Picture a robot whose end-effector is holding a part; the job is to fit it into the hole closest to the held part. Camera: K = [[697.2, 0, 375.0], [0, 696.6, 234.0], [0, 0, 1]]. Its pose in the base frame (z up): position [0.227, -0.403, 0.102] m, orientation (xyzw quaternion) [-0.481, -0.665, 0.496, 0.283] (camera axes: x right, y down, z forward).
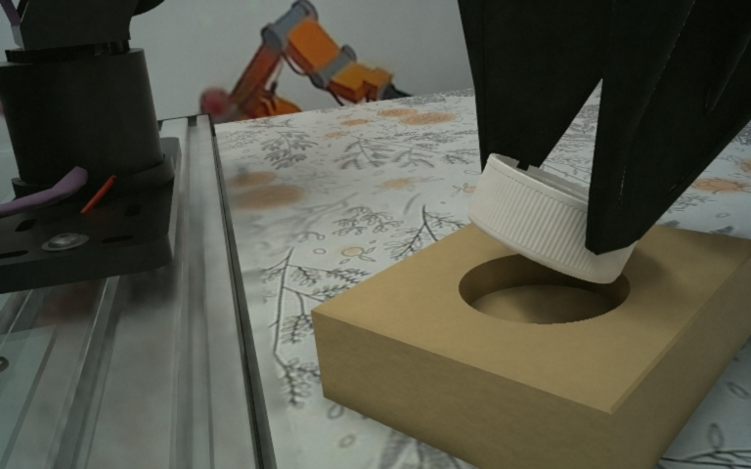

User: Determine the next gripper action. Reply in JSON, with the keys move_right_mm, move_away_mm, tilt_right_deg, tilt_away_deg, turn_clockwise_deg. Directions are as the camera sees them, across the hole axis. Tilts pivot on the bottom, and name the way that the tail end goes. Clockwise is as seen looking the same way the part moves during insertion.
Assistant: {"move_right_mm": 0.7, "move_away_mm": -2.9, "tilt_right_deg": -26, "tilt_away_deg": -11, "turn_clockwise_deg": 0}

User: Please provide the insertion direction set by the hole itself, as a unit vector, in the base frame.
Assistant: [0.00, 0.00, -1.00]

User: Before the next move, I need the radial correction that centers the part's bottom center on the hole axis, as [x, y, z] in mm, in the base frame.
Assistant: [2.8, 1.3, 0.0]

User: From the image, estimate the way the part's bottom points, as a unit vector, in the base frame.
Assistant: [0.25, -0.40, -0.88]

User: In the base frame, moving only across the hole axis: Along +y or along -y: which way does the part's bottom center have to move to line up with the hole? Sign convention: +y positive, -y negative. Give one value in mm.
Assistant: 1.3

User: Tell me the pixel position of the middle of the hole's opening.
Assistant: (542, 284)

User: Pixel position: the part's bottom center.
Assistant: (538, 247)

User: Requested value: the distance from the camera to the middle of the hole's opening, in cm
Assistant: 17.8 cm

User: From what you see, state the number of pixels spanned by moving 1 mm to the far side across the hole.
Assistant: 1.7

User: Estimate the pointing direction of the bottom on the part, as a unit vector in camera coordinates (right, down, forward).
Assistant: [-0.37, 0.89, 0.25]

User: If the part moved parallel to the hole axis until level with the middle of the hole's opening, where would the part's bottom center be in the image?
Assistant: (538, 279)

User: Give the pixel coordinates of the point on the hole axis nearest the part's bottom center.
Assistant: (541, 251)
